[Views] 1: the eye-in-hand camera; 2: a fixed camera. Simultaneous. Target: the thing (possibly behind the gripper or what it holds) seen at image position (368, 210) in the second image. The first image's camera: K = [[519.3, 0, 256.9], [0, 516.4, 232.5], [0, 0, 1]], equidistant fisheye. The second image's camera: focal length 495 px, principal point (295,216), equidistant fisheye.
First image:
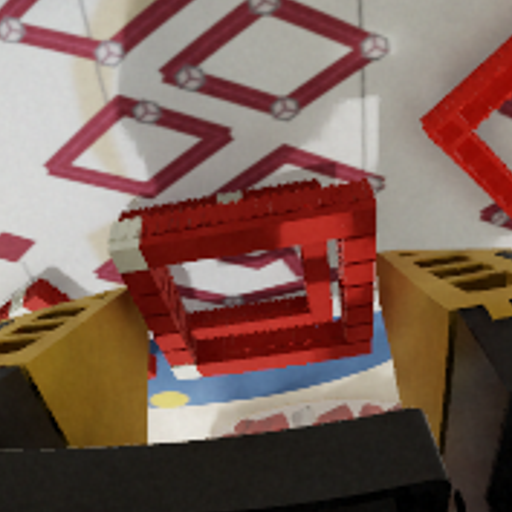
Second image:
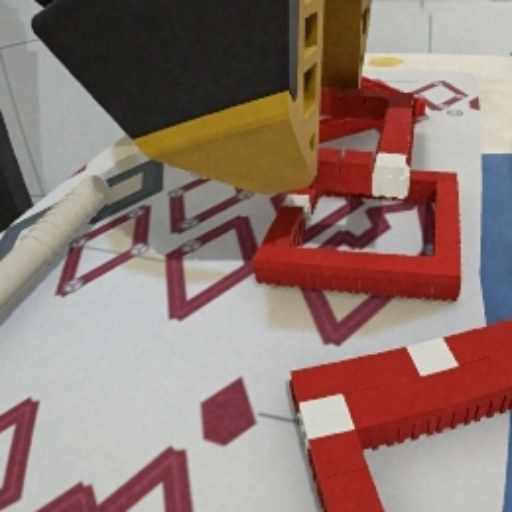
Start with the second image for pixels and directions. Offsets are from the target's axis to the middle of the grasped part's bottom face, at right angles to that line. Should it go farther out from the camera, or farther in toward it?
Farther in toward the camera, 12 mm.

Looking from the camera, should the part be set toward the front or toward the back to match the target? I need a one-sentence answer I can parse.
It should be set toward the front.

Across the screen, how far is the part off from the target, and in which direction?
15 mm to the left

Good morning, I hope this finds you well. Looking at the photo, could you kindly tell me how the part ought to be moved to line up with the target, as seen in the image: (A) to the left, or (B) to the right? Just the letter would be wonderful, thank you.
B

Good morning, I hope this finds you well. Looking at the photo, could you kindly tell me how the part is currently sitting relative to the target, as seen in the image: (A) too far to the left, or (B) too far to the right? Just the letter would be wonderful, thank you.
A

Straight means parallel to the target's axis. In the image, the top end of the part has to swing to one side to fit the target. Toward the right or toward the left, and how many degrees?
Toward the left, 3°
